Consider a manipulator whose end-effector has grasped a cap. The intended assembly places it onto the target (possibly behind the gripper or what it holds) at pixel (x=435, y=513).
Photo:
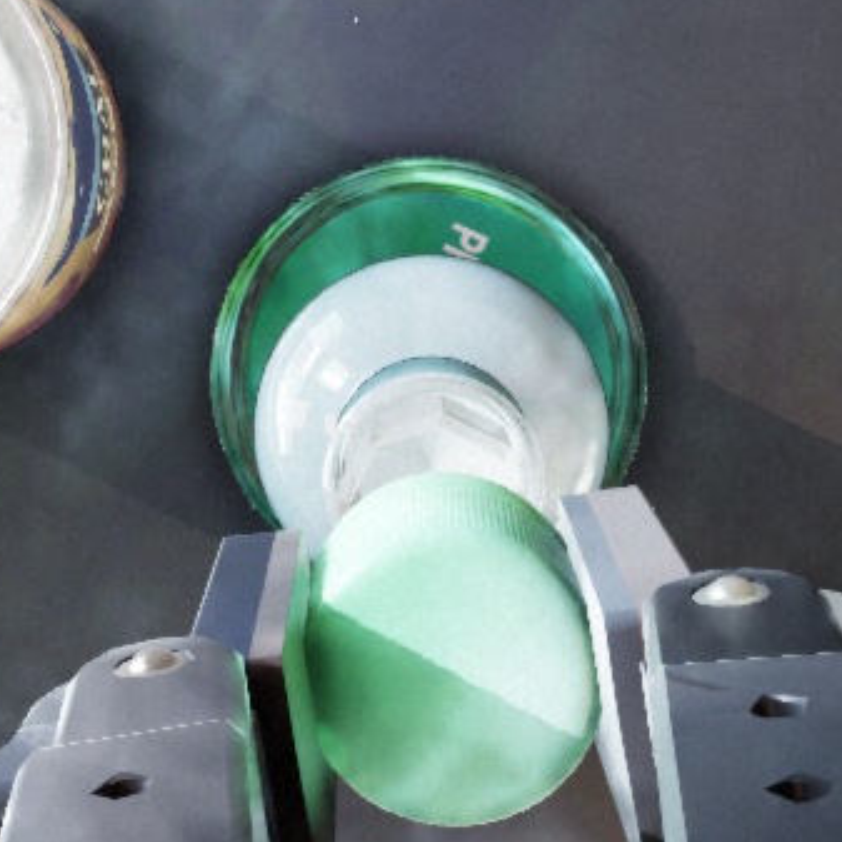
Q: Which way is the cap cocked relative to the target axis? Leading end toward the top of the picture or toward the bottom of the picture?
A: up
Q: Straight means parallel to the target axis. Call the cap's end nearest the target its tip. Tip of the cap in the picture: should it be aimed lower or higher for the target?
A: lower
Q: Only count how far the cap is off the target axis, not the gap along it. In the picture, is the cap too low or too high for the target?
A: It's too low in the picture.
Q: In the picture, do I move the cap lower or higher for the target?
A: Move it higher in the picture.
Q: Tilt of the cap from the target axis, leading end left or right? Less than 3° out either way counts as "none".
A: none
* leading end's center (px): [444, 601]
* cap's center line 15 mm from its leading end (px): [449, 652]
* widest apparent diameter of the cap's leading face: 265 px
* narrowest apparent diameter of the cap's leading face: 257 px
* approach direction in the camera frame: [0.08, -0.01, 1.00]
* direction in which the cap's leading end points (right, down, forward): [0.07, -0.08, 0.99]
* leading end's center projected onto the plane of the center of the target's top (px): [442, 573]
